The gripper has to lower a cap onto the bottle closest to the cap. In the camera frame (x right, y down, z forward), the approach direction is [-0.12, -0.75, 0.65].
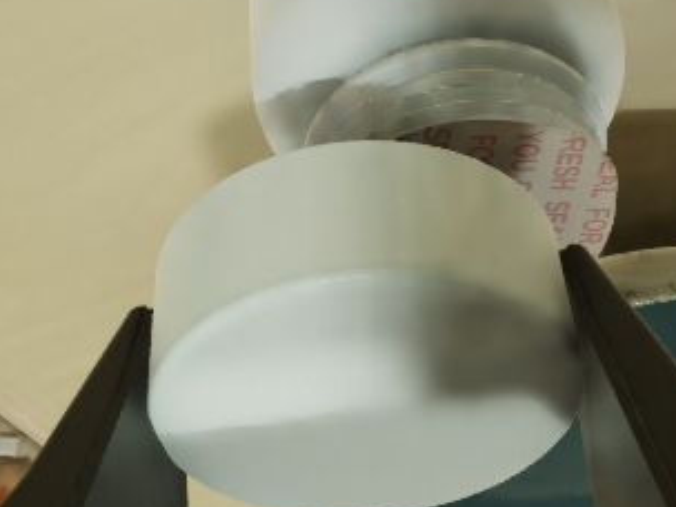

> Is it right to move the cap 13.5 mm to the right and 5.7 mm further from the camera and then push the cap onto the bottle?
Yes. It's already straight, so go ahead.
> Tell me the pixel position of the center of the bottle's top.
(471, 233)
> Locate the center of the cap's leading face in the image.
(361, 283)
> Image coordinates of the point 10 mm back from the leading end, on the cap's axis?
(366, 357)
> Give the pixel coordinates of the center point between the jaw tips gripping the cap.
(372, 320)
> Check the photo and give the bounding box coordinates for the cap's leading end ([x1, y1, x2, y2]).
[156, 138, 558, 395]
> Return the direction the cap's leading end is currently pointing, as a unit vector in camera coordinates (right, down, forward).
[-0.10, -0.73, 0.67]
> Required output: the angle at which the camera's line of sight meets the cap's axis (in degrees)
50.9
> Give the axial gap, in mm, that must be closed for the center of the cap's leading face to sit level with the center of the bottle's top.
9.4 mm
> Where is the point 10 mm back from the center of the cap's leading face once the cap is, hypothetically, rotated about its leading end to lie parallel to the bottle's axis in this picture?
(369, 359)
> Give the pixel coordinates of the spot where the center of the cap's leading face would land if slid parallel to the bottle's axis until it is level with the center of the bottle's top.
(354, 219)
